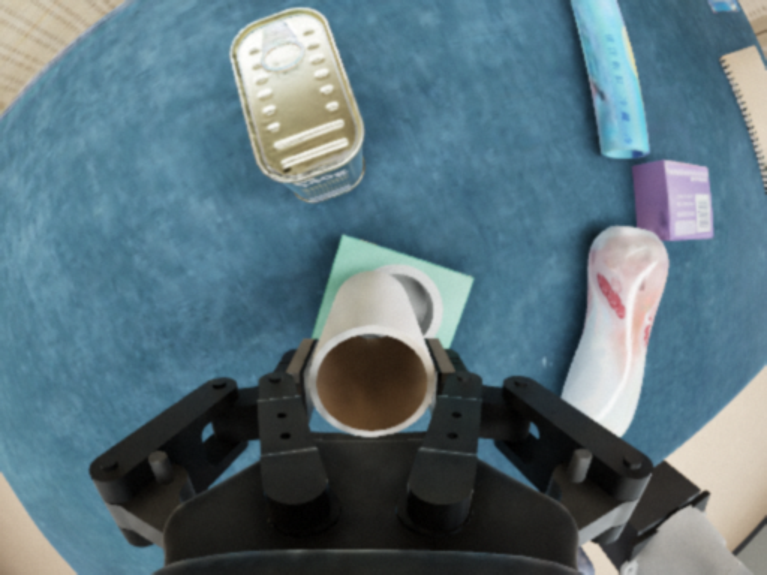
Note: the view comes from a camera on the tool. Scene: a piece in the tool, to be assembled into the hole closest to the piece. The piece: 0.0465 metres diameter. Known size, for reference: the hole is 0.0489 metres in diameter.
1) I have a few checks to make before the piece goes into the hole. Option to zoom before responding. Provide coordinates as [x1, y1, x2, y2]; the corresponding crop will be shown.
[240, 210, 480, 450]
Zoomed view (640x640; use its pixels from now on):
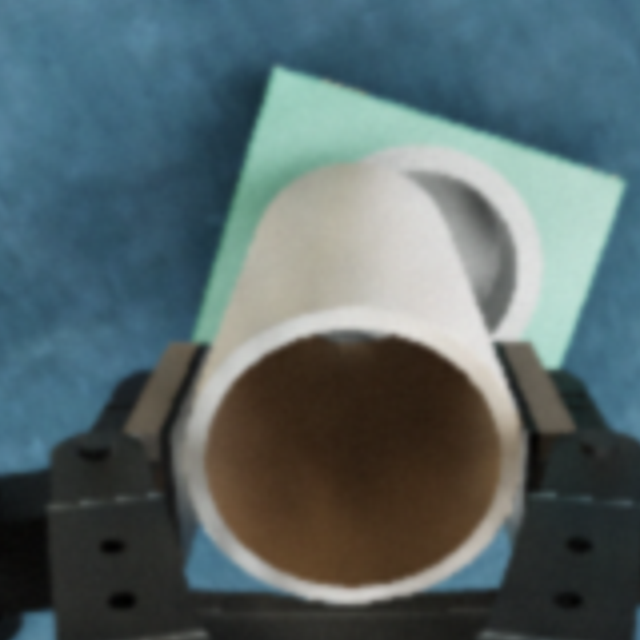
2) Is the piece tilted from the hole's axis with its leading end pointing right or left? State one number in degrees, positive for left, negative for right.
-1
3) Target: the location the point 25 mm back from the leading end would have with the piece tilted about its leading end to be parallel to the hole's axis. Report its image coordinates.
[355, 286]
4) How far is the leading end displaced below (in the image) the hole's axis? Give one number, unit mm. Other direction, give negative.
-4.1
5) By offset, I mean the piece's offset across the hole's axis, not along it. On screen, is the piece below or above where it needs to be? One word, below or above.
above
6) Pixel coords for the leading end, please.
[352, 262]
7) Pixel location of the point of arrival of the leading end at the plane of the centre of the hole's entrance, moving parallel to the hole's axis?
[351, 256]
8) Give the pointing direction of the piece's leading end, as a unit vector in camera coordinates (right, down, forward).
[-0.03, -0.23, 0.97]
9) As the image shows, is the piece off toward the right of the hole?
No
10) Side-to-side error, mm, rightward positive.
-15.5 mm
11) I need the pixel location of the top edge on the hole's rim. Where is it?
[417, 170]
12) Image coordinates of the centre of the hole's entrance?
[417, 273]
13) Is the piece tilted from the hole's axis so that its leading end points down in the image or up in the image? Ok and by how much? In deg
5° up
